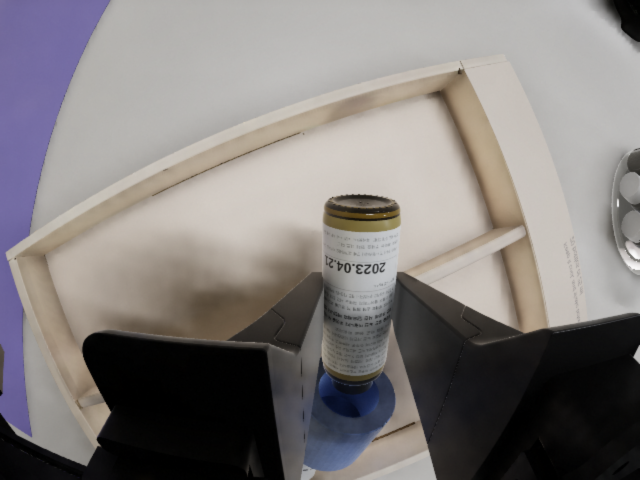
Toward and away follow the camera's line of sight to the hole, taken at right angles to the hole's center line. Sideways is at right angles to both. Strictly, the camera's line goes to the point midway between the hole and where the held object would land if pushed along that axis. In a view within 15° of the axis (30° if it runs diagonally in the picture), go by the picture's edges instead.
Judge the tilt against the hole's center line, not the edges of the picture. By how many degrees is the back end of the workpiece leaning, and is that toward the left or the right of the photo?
16°, toward the left.
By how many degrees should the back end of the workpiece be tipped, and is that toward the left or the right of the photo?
16°, toward the right.
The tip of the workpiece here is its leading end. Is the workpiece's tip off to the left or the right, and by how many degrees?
The right, 16°
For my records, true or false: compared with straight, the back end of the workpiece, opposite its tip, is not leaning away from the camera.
False
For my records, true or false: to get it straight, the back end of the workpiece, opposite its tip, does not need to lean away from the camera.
True
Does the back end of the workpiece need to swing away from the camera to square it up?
No
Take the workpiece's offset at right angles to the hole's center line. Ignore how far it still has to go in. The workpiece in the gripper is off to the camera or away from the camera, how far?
Away from the camera, 2.5 mm.
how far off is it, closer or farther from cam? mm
farther, 2.5 mm
